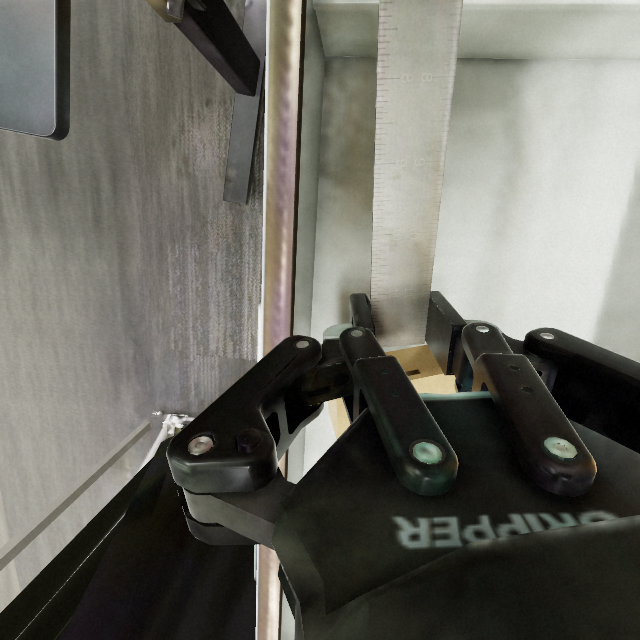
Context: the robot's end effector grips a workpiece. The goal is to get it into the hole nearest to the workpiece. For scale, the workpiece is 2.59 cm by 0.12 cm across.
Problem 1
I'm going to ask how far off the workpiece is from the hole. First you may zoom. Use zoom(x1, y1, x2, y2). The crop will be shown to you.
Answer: zoom(130, 120, 480, 470)
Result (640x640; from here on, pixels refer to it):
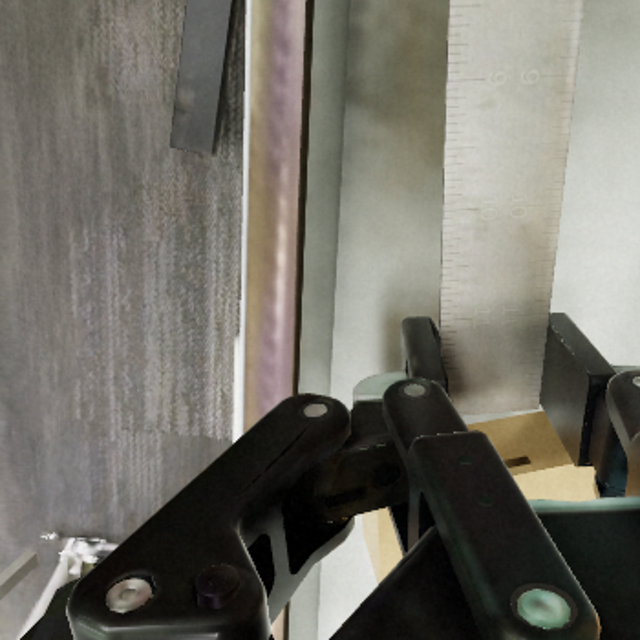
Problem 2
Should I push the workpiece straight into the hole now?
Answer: Not yet. Tilt the workpiece's tail end 8° toward the viewer, pivoting on its leading end. Roll it 6° anticlockwise, as seen from its tail end. Move the workpiece 10.8 mm away from the viewer. Then push it straight in.
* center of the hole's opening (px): (483, 468)
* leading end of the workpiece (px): (487, 412)
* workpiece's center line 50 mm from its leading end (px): (501, 214)
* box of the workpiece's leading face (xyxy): [436, 407, 539, 417]
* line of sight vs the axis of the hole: 46°
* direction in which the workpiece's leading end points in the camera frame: [0.04, 0.89, 0.46]
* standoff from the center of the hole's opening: 29.7 mm
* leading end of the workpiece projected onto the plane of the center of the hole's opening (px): (480, 495)
